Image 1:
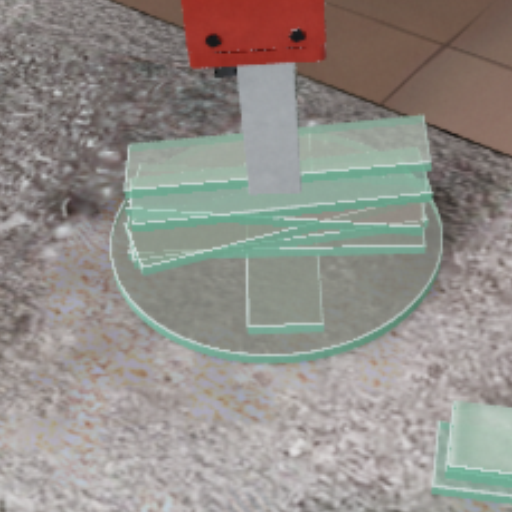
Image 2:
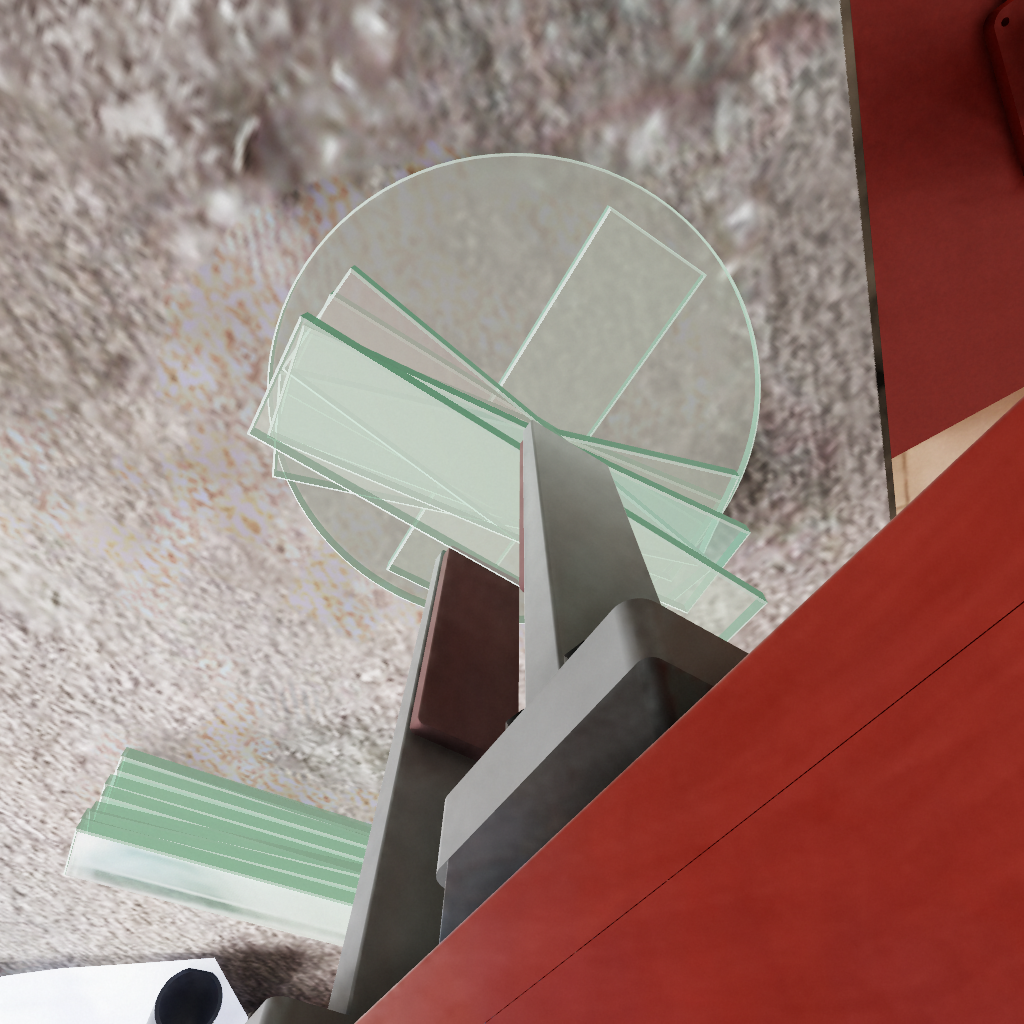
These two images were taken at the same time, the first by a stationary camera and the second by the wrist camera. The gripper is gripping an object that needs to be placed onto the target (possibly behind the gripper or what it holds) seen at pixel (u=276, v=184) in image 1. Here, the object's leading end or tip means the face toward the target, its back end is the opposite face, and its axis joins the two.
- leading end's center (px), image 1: (275, 160)
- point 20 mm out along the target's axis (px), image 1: (274, 147)
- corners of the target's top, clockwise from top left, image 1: (128, 177), (418, 145), (433, 192), (130, 224)
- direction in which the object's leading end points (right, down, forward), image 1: [0.20, 0.76, 0.62]
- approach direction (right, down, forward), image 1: [0.13, 0.76, 0.63]
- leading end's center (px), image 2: (518, 513)
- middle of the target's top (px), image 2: (518, 487)
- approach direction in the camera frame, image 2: [0.00, -0.48, 0.88]
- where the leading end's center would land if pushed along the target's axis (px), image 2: (518, 488)
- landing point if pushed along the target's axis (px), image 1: (276, 184)

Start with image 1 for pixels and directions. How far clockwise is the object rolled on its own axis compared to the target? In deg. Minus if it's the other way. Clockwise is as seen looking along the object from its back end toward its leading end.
6.0

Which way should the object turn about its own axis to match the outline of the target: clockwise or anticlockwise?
anticlockwise

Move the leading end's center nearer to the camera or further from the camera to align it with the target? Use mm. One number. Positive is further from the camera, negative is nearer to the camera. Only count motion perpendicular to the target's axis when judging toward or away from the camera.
0.1

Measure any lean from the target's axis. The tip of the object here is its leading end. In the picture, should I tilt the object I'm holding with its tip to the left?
Yes

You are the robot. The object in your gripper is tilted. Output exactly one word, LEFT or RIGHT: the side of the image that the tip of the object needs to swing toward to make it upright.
LEFT

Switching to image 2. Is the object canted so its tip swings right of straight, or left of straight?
Right
